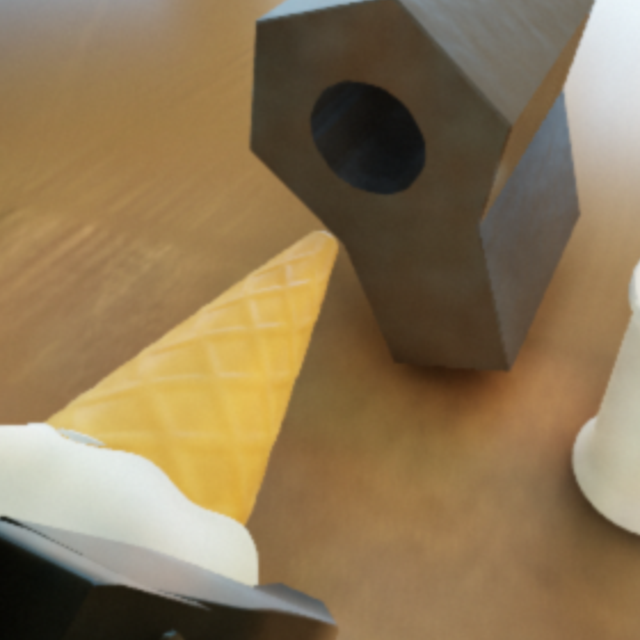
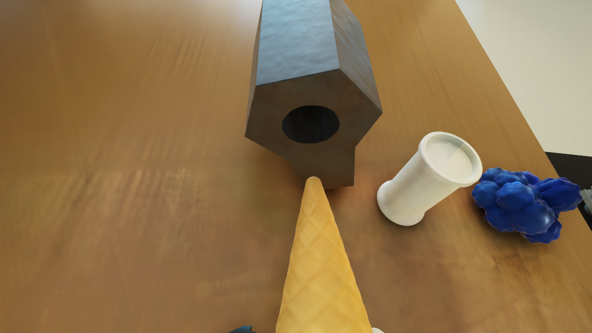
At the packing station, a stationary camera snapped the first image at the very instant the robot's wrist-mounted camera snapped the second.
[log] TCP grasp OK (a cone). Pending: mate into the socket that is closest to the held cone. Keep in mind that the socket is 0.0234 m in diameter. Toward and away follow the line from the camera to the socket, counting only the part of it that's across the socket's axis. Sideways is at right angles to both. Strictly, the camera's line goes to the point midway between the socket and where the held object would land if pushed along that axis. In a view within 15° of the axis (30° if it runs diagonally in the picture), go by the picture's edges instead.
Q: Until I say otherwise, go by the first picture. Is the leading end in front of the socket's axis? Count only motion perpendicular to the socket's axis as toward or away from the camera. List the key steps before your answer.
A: The first picture: leading end at [327, 238], socket at [366, 140]
The second picture: leading end at [313, 177], socket at [310, 126]
Let g be the gap along the axis, d the offset away from the first picture's camera, and s the offset to the right in the first picture
s ≈ 6.2 mm
In the first picture it looks 16.8 mm out along the axis: 0.65 g + 0.76 d - 0.03 s = 16.8
In the second picture it looks -0.2 mm across the axis (right is positive): -0.71 d + 0.7 s = -0.2
Solving: g = 18.7 mm, d = 6.4 mm
So: no
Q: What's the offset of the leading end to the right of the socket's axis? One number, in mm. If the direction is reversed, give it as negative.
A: 6.2
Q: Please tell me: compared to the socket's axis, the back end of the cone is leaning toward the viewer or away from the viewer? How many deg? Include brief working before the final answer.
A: Leading end at [327, 238]
50 mm back along its center line: [145, 483]
If it were straight, that would be at [134, 467]
The difference has a component of 6.2 px away from the viewer
At about 3.22 px/mm, that's 6.2 / 3.22 = 1.9 mm
Its back end leans asin(1.9 / 50) = 2° that way, so its leading end points toward the viewer
So: 2° away
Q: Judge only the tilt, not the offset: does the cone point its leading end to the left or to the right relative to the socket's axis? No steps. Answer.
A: left
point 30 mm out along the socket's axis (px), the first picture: [280, 233]
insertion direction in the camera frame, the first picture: [0.39, -0.57, 0.72]
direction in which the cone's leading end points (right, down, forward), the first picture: [0.37, -0.62, 0.69]
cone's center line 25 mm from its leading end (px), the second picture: [317, 241]
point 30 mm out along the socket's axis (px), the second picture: [314, 193]
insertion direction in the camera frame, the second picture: [-0.02, -0.84, 0.53]
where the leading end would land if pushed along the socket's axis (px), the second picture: [310, 139]
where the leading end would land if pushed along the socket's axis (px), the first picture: [374, 182]
